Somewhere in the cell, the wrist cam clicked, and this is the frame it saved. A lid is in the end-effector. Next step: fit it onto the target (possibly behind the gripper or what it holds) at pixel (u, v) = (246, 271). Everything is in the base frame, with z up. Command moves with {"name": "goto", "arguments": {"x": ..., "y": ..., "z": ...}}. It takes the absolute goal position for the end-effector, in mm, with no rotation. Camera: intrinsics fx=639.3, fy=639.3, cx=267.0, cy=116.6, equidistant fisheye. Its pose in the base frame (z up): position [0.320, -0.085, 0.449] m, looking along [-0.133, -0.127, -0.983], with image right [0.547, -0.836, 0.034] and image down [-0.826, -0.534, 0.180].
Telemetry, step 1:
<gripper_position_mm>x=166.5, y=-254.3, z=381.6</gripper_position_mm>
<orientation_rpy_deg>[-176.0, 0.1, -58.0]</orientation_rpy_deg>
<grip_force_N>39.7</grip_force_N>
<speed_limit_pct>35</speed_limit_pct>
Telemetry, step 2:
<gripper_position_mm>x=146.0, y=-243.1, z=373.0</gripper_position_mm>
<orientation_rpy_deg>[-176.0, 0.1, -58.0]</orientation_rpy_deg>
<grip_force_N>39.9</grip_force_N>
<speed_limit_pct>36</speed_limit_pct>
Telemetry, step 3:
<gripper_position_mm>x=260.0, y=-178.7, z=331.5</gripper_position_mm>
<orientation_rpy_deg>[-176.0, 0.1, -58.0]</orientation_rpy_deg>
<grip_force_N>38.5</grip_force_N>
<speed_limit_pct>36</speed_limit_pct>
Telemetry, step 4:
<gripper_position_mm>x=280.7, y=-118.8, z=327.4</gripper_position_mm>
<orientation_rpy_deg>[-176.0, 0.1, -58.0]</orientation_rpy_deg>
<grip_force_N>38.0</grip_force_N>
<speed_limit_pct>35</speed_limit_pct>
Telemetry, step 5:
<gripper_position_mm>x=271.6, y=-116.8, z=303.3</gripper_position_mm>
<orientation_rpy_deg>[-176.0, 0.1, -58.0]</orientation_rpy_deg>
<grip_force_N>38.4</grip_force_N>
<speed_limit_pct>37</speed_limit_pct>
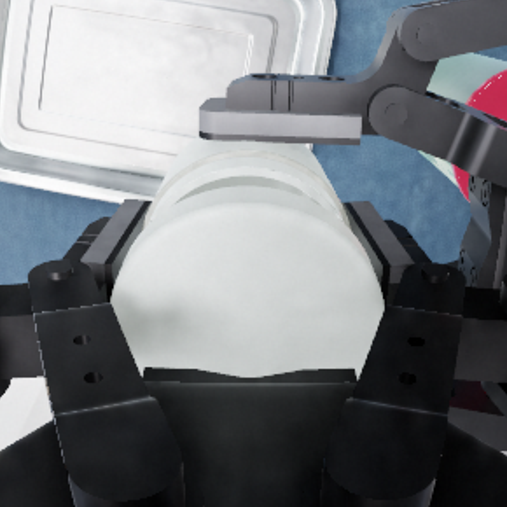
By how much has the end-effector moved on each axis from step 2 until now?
x=125.6, y=126.3, z=-69.7
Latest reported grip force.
38.4 N
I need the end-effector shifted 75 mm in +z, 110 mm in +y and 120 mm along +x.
{"name": "goto", "arguments": {"x": 391.6, "y": -6.8, "z": 378.3}}
